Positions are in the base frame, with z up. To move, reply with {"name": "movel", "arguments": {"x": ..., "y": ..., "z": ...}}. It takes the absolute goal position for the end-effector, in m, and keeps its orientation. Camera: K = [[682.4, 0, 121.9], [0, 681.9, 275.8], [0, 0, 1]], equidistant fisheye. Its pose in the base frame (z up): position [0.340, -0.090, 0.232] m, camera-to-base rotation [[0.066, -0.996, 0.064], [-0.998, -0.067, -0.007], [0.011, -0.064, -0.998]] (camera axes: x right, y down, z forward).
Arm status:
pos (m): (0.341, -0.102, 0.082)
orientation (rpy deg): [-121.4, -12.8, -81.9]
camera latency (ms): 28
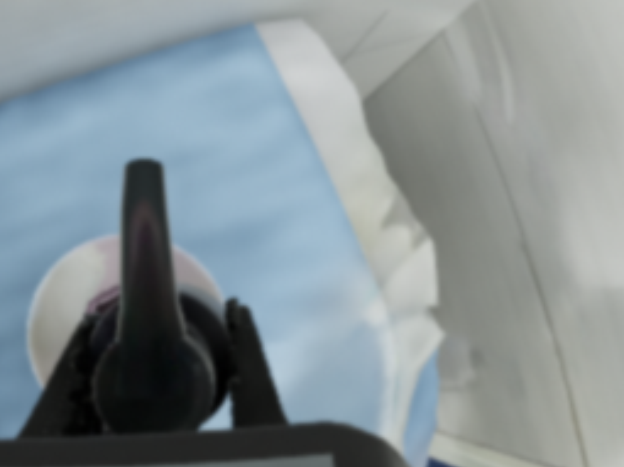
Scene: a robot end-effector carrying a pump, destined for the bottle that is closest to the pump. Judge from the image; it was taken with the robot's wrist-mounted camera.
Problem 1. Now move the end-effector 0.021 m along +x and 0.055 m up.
{"name": "movel", "arguments": {"x": 0.362, "y": -0.102, "z": 0.137}}
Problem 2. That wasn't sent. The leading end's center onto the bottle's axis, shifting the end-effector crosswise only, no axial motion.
{"name": "movel", "arguments": {"x": 0.344, "y": -0.093, "z": 0.082}}
